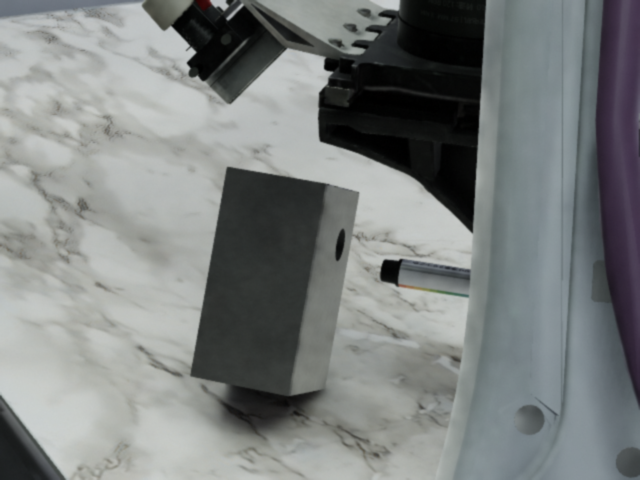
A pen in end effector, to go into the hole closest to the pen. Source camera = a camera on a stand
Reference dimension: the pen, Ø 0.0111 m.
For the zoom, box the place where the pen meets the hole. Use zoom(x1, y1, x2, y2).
zoom(270, 180, 450, 360)
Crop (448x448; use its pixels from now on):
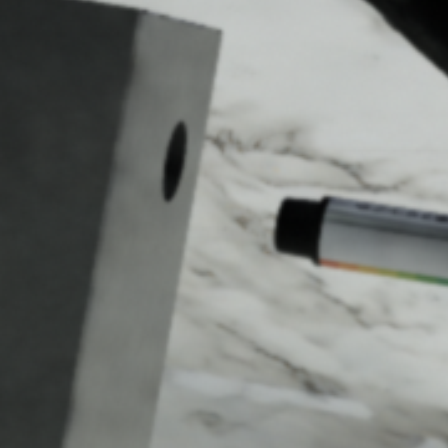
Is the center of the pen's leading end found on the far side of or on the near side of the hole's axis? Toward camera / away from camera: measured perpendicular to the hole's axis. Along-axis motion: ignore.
Near side
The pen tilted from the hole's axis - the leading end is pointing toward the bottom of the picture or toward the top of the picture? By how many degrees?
1° down
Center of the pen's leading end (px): [280, 224]
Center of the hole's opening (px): [174, 161]
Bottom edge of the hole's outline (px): [167, 202]
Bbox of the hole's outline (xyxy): [162, 120, 186, 202]
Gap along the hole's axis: 19 mm
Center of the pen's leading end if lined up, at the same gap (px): [292, 182]
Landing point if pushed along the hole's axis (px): [162, 203]
